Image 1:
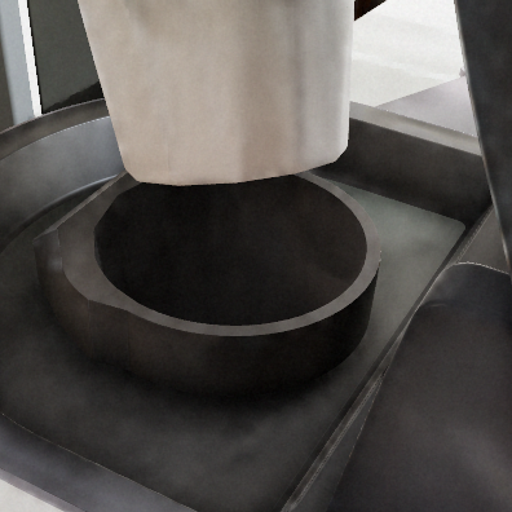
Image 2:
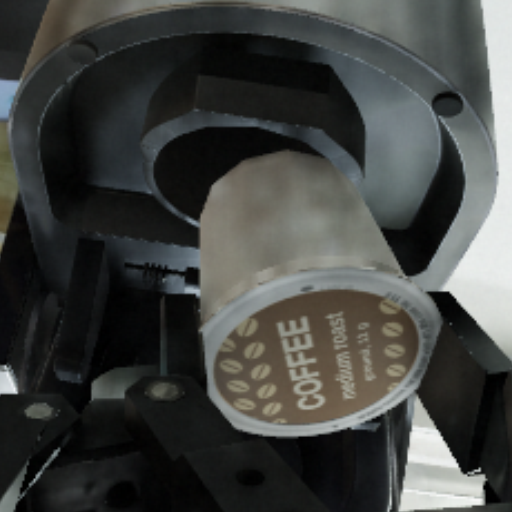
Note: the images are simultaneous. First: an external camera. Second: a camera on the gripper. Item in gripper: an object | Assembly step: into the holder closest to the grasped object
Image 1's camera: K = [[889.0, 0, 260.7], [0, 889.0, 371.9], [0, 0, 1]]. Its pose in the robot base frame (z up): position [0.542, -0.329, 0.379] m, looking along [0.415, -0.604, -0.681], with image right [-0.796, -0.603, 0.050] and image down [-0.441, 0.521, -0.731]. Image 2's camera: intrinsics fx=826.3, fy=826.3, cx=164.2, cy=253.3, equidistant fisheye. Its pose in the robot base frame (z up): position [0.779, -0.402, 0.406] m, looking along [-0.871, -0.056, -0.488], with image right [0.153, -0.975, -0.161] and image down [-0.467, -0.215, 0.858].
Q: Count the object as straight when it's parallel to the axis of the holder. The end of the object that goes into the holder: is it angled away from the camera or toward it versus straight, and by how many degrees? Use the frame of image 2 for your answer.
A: Away from the camera, 16°
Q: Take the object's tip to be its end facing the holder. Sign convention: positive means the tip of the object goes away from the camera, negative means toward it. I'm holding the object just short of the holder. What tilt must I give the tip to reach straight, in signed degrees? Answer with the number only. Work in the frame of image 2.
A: -16
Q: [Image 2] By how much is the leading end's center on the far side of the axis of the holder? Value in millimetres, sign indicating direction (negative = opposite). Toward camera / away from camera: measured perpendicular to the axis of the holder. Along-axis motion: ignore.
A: -3.5
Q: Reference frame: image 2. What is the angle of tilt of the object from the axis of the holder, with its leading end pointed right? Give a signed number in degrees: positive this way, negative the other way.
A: -14
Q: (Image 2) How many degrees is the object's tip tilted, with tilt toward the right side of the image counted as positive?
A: -14°
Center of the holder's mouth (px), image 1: (231, 237)
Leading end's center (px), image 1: (236, 162)
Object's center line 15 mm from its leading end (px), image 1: (227, 70)
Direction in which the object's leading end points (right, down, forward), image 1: [0.09, 0.91, 0.39]
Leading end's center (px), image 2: (279, 212)
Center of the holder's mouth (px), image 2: (247, 184)
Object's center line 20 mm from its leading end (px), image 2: (295, 274)
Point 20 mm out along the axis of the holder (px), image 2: (238, 256)
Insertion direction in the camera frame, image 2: [0.16, -0.86, 0.49]
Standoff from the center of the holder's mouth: 9.2 mm
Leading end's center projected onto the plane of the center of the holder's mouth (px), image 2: (283, 180)
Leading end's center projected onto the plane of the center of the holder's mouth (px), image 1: (235, 209)
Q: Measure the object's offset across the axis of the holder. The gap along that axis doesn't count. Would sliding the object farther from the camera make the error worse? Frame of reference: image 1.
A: Yes
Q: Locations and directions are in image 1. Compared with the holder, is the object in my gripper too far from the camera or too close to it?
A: It's too far from the camera.
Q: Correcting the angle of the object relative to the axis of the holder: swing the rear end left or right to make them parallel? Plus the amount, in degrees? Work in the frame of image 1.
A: 8° right
